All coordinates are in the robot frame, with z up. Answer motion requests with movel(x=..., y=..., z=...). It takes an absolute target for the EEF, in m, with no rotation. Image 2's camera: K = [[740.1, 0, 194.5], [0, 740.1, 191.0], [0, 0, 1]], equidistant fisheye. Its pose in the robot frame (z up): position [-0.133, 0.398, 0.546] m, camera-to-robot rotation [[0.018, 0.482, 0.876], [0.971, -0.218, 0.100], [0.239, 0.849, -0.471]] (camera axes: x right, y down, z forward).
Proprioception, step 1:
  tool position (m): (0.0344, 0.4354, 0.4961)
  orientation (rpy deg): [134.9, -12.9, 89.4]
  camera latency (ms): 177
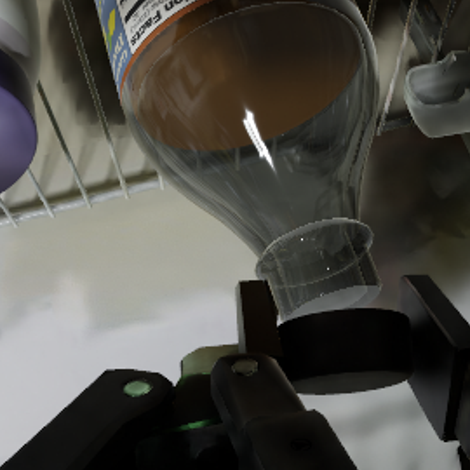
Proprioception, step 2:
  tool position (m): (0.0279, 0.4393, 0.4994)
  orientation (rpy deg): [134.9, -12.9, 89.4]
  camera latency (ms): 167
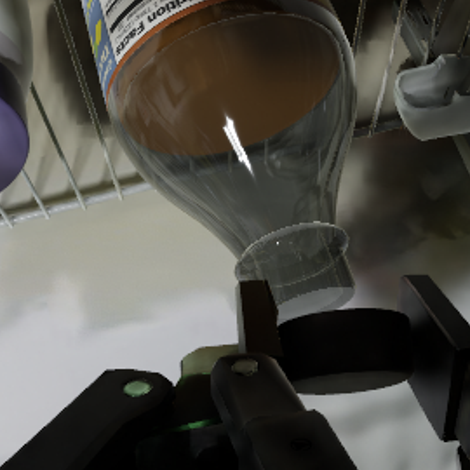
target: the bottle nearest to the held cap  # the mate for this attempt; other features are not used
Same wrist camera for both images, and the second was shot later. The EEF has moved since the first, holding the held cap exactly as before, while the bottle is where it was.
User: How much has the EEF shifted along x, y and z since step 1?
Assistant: (-0.0065, 0.0039, 0.0033)

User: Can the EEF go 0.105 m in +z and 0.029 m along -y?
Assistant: movel(x=0.0279, y=0.4103, z=0.6044)
